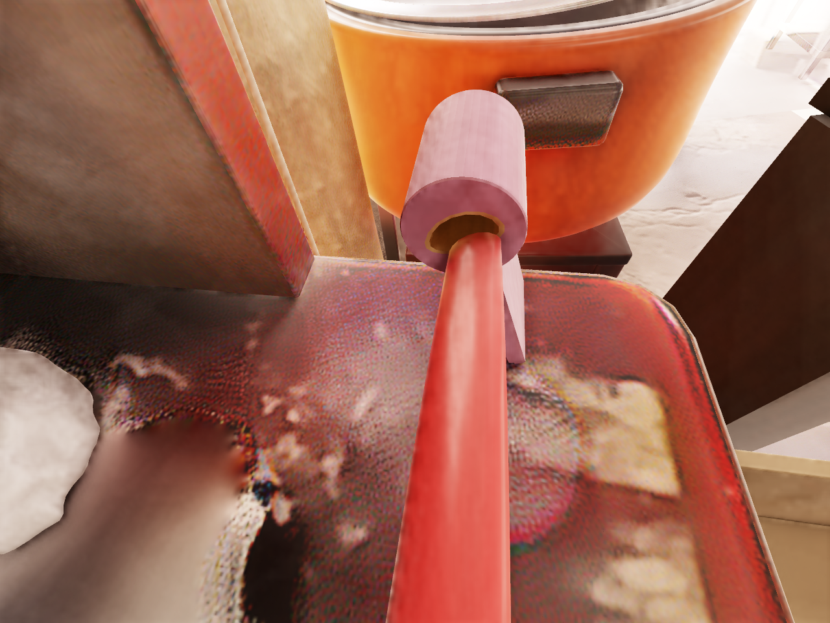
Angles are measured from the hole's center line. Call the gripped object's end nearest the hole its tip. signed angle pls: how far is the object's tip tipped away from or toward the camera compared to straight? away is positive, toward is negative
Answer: +9°
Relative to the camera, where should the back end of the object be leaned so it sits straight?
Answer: Away from the camera
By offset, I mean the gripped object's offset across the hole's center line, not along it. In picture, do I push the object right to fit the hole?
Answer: No
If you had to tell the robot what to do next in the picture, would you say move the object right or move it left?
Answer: I'd say move it left.
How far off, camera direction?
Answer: 1 mm too far from the camera.
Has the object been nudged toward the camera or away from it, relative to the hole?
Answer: Away from it
